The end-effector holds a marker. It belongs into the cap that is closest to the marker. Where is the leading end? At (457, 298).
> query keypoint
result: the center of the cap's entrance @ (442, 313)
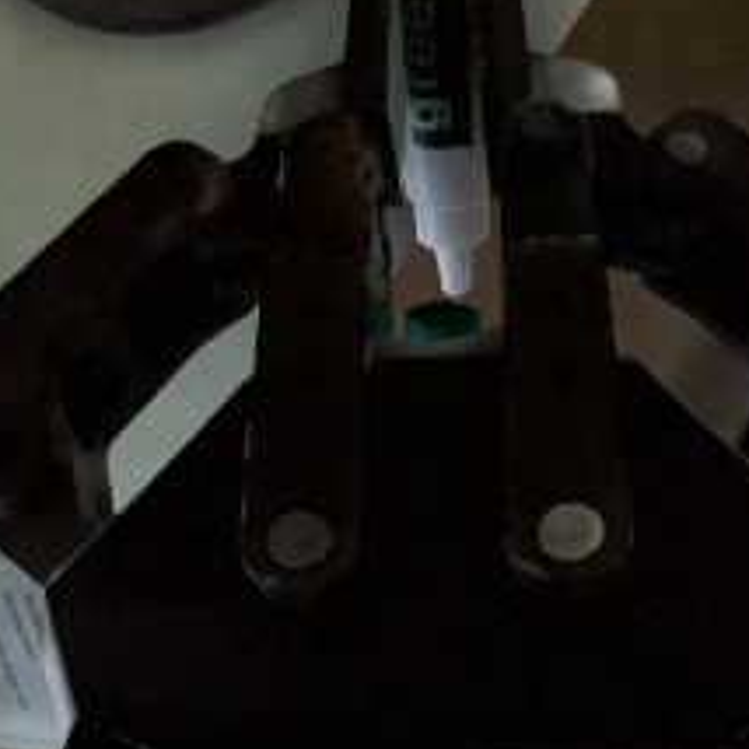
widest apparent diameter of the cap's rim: 72 px
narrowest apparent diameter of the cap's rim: 24 px
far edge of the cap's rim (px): (442, 301)
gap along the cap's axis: 3.9 mm
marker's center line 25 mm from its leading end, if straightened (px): (459, 166)
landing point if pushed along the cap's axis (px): (456, 318)
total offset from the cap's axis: 3.6 mm
